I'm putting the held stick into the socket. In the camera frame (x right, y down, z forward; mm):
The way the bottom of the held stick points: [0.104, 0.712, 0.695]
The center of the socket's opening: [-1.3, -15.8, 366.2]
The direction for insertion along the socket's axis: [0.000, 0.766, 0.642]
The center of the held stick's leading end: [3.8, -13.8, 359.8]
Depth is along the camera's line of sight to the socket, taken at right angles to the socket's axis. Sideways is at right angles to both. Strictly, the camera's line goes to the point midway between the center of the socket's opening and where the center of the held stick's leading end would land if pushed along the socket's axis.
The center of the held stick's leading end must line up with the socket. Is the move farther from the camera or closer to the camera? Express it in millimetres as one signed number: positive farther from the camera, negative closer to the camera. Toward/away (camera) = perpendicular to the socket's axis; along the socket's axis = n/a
6.1
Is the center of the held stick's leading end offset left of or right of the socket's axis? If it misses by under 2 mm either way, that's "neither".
Right
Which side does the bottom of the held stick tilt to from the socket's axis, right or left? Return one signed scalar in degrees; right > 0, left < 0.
6
